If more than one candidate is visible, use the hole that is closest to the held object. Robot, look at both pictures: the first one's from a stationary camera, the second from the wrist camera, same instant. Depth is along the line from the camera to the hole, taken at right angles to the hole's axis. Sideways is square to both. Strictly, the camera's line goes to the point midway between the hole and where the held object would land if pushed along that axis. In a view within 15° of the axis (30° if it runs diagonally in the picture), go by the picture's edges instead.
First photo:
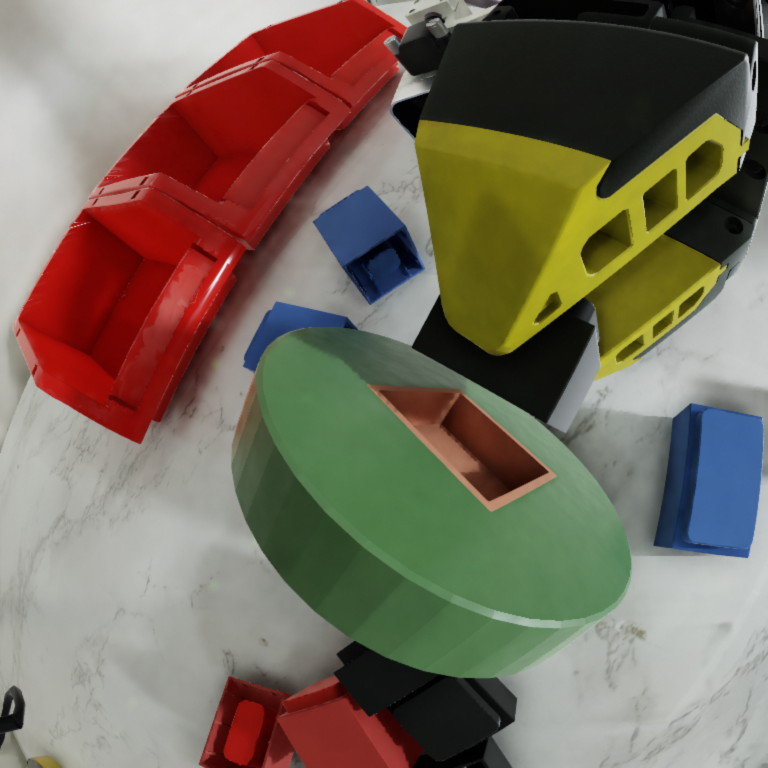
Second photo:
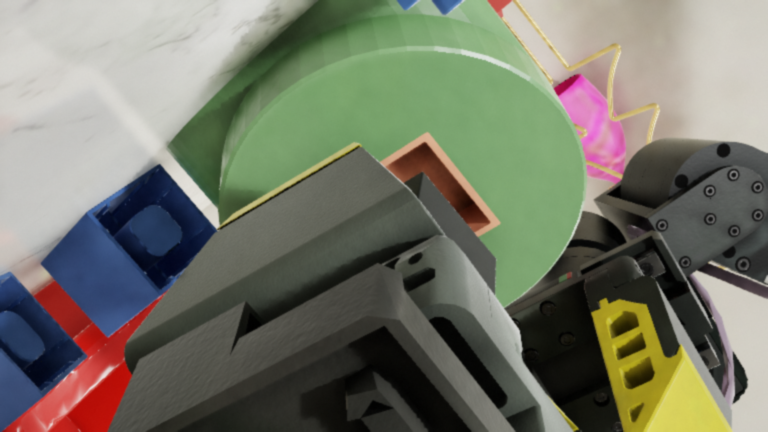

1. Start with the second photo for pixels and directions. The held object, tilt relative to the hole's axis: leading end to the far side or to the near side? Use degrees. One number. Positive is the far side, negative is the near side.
7

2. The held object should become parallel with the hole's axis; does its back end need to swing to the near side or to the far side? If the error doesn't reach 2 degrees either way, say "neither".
Far side

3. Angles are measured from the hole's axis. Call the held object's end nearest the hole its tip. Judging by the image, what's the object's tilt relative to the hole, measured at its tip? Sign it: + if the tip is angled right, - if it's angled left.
13°

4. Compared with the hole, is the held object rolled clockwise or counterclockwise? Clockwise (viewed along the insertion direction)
Counterclockwise
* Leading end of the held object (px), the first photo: [496, 394]
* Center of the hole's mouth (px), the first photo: [471, 435]
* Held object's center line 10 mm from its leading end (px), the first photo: [518, 354]
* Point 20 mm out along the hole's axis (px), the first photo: [519, 362]
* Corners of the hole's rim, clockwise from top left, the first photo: [378, 390], [460, 393], [549, 472], [488, 501]
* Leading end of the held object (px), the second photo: [410, 244]
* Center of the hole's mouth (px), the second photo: [406, 216]
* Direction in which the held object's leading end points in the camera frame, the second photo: [0.14, -0.56, 0.82]
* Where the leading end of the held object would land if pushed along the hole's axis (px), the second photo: [404, 217]
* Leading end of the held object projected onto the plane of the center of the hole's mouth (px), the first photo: [470, 433]

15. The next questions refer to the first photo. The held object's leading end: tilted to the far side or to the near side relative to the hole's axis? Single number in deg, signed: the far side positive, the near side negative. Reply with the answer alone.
-14

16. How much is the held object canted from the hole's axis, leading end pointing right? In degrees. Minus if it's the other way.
4

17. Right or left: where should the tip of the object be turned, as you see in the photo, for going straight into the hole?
left
